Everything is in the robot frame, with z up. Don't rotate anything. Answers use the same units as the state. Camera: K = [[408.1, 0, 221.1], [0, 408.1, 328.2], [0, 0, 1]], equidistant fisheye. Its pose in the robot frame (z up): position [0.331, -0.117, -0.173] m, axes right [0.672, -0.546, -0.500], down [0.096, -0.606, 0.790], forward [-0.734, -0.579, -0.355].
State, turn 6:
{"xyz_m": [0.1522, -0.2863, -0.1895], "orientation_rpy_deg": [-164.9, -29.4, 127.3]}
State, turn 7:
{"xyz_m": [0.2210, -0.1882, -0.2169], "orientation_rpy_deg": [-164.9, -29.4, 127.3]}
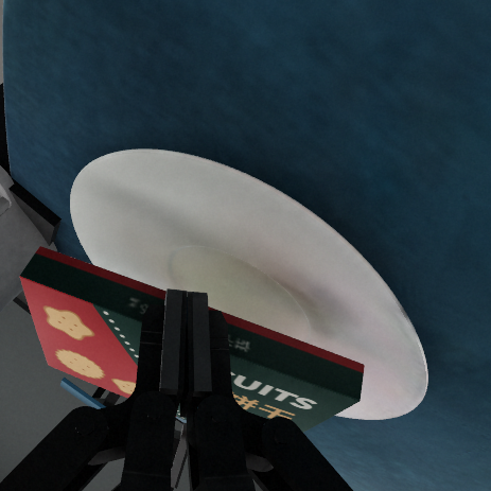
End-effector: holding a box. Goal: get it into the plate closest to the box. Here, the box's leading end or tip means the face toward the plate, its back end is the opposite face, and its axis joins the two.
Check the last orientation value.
[-164.9, -29.4, 127.3]
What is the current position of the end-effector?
[0.2210, -0.1882, -0.2169]
